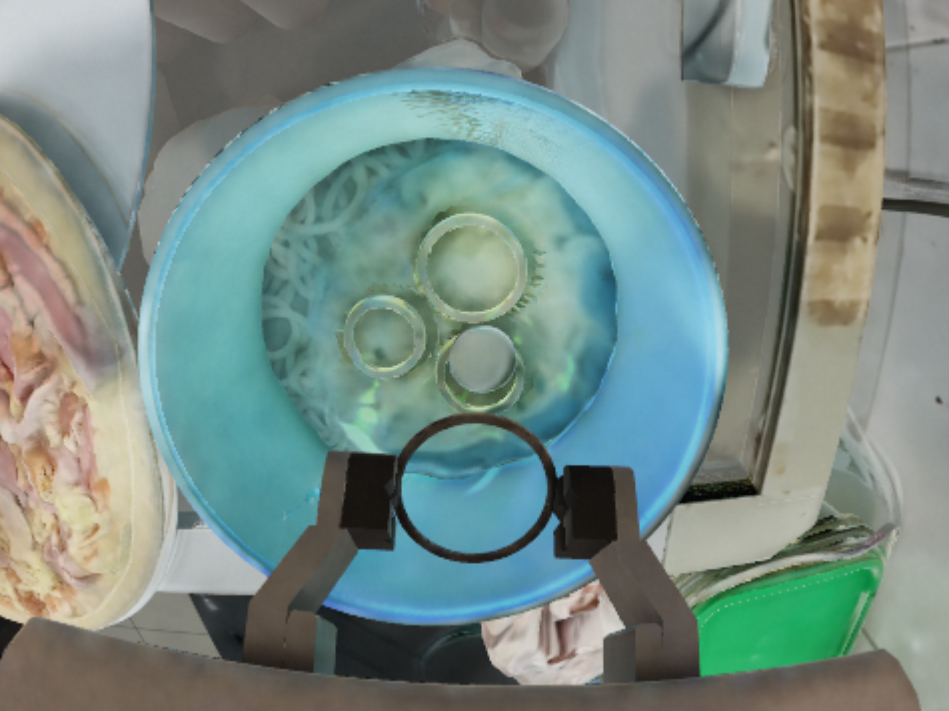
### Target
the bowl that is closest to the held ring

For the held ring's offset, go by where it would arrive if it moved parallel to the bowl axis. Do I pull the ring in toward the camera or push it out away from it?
Pull it in toward the camera, 12 mm.
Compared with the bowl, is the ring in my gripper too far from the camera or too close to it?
It's too far from the camera.
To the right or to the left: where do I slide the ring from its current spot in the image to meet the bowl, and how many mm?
To the left, 13 mm
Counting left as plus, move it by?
13 mm
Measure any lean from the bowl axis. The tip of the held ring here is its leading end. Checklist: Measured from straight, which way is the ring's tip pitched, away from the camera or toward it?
The tip is pitched 7° away from the camera.
